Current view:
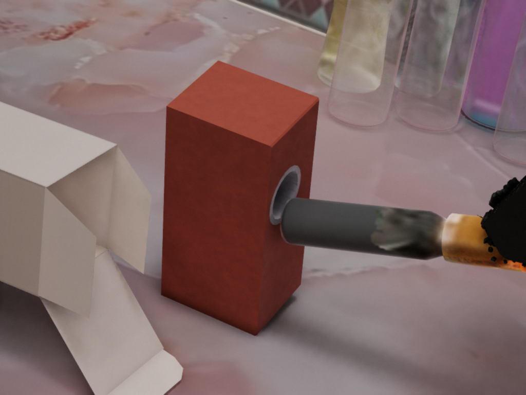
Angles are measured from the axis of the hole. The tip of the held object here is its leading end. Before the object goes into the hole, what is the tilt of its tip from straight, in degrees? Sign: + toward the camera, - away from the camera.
-8°
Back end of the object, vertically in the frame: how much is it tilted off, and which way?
14°, up
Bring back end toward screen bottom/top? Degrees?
Toward screen bottom, 14°
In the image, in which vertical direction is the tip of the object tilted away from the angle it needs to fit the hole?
Down
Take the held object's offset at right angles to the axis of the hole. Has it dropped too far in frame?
Yes
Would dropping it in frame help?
No
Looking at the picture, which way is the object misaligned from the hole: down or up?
Down
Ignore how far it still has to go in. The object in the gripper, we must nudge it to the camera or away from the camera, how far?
To the camera, 4.0 mm.
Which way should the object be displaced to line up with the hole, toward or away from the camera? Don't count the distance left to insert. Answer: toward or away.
toward
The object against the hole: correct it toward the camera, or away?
toward the camera
